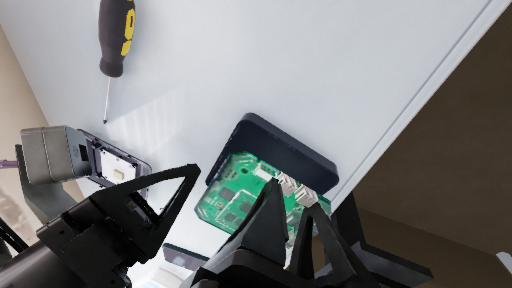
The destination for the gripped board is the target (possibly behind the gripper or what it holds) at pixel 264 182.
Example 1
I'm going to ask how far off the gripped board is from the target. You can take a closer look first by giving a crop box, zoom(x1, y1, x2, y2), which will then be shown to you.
zoom(130, 0, 400, 270)
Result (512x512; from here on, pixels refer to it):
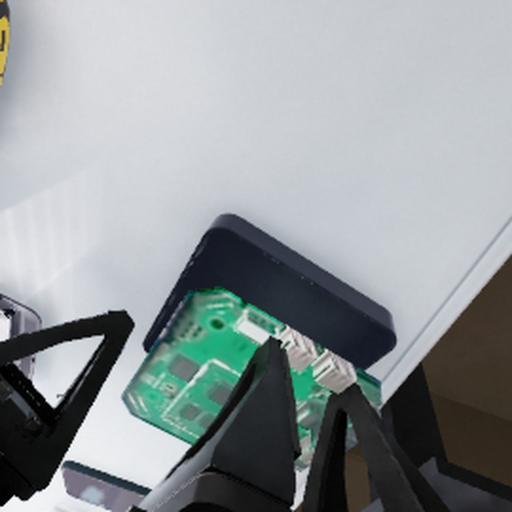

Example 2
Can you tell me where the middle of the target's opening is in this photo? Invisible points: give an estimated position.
(254, 345)

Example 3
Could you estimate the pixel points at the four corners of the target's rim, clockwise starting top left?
(214, 222), (402, 340), (282, 430), (140, 349)

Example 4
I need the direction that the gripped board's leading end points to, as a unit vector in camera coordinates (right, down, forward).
[0.15, -0.50, 0.85]

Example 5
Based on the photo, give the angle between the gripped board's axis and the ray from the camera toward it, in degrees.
51

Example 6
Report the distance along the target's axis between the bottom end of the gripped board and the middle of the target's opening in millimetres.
30 mm

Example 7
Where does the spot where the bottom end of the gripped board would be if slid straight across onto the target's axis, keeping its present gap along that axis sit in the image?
(242, 388)

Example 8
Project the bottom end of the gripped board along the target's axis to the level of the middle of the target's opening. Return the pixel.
(253, 354)

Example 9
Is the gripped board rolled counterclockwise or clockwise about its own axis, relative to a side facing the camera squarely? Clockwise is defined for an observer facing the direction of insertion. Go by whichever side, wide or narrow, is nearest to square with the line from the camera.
clockwise

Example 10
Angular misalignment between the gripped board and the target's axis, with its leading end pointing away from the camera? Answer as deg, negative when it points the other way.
3

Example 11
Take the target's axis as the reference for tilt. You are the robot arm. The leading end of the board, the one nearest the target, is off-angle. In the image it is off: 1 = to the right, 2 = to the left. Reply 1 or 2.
2

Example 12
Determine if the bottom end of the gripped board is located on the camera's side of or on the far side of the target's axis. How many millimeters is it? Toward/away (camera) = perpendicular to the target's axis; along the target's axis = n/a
7 mm to the far side

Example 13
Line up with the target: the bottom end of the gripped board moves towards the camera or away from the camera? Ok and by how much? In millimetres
7 mm towards
